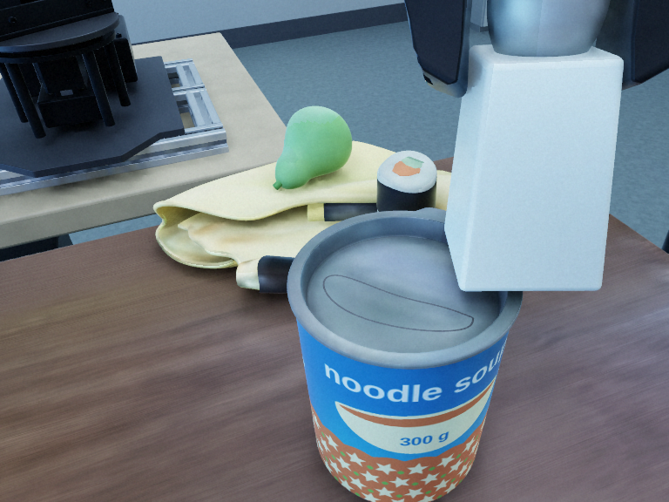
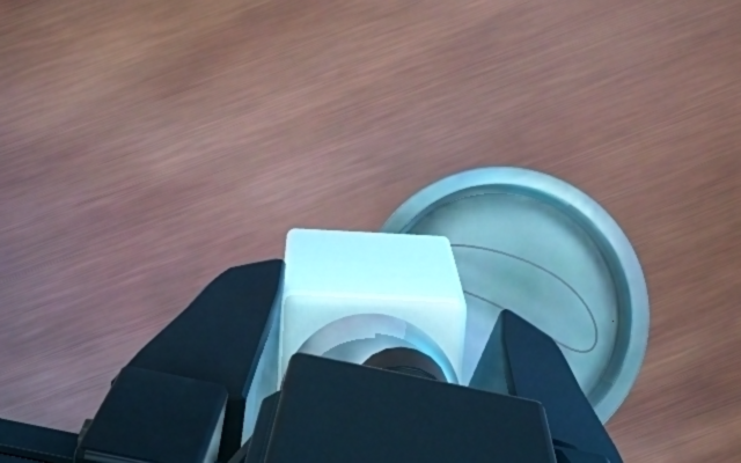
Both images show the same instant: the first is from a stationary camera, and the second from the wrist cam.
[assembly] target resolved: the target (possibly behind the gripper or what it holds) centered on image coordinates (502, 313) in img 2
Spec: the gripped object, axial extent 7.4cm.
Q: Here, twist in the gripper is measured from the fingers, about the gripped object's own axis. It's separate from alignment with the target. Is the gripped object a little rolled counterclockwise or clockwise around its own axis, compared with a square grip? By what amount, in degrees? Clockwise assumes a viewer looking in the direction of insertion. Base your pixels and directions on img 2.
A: 9 degrees counterclockwise

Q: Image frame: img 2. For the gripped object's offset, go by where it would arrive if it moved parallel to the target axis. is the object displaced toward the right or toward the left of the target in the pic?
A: toward the left

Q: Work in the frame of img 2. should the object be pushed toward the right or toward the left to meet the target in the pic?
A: toward the right

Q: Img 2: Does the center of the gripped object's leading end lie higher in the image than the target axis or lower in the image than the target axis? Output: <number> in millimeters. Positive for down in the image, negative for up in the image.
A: 0.2

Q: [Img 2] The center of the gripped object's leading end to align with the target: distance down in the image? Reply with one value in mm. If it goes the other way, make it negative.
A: -0.2

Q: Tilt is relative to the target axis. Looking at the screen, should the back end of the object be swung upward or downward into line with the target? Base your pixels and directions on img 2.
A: upward

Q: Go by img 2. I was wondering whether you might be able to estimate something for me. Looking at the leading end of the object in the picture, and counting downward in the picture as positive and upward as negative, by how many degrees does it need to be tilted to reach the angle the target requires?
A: +10°
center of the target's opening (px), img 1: x=402, y=274
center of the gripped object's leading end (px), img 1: x=513, y=257
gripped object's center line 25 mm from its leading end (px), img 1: x=524, y=173
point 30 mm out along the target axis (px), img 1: x=405, y=183
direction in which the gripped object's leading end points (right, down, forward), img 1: [0.05, 0.88, 0.47]
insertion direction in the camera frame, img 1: [0.05, 0.79, 0.62]
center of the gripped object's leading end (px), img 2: x=364, y=314
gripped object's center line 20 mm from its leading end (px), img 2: x=365, y=335
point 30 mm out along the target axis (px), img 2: x=531, y=317
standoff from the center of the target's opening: 4.4 mm
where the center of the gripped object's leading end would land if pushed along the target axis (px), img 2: x=363, y=314
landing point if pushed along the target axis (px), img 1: x=511, y=269
